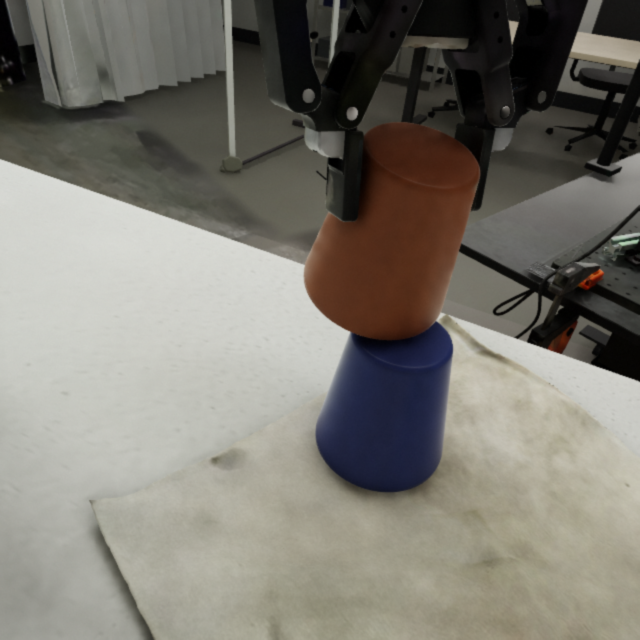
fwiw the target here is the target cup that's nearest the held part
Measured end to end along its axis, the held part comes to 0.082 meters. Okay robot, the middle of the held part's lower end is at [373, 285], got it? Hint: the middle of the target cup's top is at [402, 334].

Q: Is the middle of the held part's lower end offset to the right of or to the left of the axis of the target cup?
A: Left
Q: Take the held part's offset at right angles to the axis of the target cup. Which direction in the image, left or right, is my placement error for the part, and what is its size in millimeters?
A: Left, 20.8 mm
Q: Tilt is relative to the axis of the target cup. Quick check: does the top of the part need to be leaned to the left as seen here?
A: Yes.
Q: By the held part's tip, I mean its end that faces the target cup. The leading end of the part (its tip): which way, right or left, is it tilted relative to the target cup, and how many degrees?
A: Left, 7.9°
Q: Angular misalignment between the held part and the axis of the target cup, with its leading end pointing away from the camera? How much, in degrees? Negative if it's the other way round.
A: +9.7
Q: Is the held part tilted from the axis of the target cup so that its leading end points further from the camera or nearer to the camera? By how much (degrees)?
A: Further, 9.7°
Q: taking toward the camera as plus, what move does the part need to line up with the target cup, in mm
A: +23.2 mm
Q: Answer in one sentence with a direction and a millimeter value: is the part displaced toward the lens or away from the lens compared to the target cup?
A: It is displaced 23.2 mm away from the lens.
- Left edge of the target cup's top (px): [353, 324]
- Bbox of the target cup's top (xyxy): [353, 305, 453, 368]
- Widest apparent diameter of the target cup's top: 101 px
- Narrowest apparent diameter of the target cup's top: 60 px
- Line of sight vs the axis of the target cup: 52.9°
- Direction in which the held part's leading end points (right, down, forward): [-0.19, 0.65, 0.74]
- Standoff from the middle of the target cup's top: 11.7 mm
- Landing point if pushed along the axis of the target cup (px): [370, 302]
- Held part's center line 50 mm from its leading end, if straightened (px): [388, 200]
